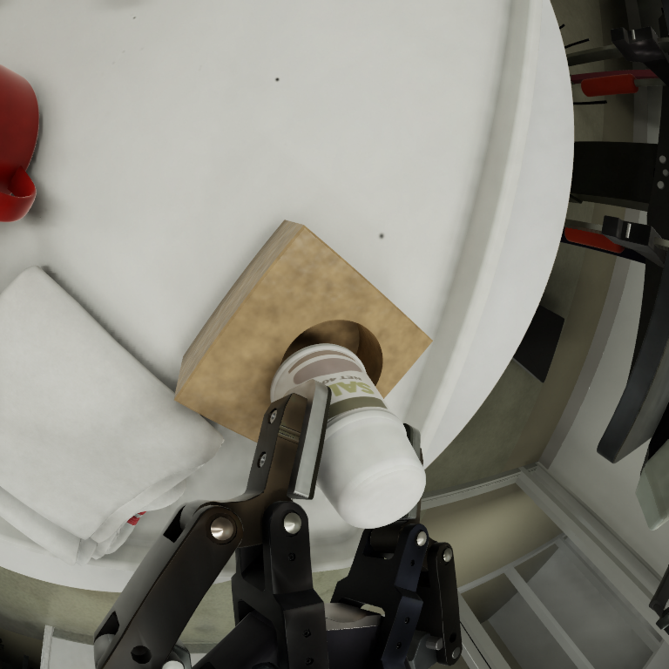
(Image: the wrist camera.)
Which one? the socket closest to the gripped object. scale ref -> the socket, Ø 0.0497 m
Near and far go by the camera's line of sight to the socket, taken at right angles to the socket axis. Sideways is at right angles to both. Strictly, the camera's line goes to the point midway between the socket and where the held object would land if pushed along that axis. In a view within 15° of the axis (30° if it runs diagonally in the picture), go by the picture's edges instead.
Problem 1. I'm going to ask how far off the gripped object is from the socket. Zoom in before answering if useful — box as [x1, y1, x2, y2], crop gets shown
[110, 230, 400, 520]
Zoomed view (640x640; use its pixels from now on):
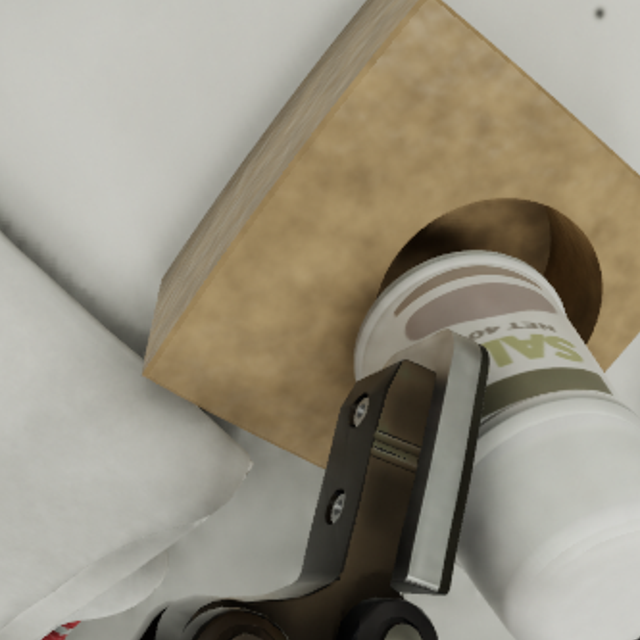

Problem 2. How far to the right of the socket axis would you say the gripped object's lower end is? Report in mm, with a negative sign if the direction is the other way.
-9.7

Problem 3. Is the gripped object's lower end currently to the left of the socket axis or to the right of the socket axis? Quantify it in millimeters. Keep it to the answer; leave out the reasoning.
Left, 9.7 mm

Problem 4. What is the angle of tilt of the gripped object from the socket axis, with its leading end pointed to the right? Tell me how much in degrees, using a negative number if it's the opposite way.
-1

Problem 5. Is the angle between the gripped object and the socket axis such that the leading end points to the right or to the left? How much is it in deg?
Left, 1°

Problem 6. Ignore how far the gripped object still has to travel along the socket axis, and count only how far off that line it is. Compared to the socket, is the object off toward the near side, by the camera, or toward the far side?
Toward the far side, 3.7 mm.

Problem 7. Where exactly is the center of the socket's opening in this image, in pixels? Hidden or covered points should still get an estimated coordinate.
(493, 312)

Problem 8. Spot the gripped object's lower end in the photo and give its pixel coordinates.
(462, 351)

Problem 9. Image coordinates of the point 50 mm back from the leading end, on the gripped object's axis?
(555, 506)

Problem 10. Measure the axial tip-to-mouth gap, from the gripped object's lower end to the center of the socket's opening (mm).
1.5 mm

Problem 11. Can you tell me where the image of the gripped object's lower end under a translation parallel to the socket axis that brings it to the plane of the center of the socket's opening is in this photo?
(460, 348)

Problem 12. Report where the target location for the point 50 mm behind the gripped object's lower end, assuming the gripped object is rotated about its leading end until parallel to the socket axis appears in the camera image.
(549, 512)

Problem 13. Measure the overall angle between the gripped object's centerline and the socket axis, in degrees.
2°
